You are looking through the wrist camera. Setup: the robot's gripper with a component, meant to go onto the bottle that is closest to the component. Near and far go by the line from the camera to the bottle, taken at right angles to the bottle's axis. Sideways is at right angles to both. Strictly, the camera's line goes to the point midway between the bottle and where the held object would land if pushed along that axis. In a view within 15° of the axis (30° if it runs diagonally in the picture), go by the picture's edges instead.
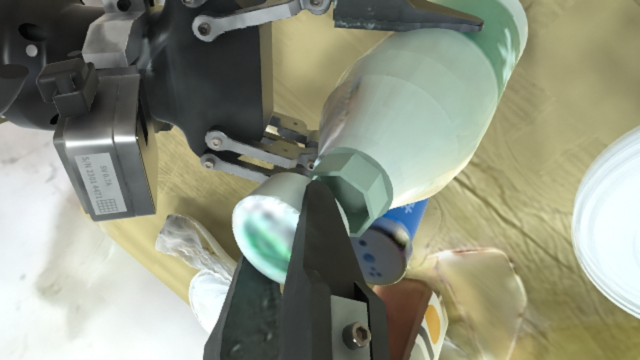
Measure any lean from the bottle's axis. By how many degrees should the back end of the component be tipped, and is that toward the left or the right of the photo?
3°, toward the right.
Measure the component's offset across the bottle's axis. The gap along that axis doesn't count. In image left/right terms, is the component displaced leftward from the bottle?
Yes
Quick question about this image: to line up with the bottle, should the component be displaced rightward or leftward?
It should be displaced rightward.
